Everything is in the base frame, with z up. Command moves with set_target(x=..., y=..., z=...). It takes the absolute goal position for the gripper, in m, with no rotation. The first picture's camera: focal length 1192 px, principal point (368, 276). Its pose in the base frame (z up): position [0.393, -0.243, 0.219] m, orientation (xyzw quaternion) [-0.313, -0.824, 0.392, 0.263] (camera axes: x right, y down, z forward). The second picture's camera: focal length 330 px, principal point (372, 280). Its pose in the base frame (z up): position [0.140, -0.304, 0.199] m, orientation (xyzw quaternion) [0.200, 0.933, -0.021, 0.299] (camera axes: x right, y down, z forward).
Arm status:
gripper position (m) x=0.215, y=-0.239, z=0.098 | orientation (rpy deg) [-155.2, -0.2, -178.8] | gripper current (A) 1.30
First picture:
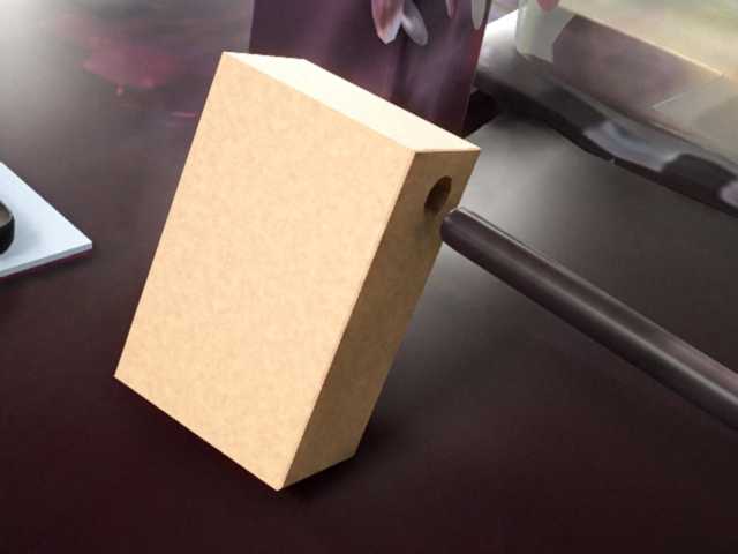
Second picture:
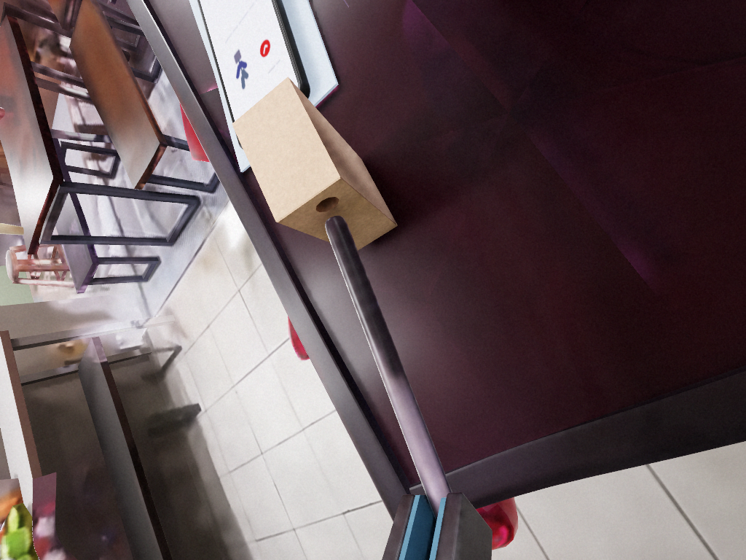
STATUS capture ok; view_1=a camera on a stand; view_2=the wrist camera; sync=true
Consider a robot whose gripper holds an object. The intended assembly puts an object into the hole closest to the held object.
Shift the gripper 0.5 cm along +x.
set_target(x=0.220, y=-0.239, z=0.098)
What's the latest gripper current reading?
1.30 A
